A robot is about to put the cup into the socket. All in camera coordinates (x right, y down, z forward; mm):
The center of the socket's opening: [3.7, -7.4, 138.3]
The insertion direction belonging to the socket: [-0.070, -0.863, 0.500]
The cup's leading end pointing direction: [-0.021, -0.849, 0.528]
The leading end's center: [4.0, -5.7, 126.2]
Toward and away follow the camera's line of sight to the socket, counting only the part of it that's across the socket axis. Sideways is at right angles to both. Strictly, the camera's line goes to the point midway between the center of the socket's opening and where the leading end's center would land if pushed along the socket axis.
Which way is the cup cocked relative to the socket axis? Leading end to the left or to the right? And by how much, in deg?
Right, 3 deg
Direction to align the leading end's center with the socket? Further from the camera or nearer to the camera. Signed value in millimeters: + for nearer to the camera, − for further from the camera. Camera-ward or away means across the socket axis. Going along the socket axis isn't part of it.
-9.6
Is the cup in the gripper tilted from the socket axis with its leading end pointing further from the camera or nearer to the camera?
Further
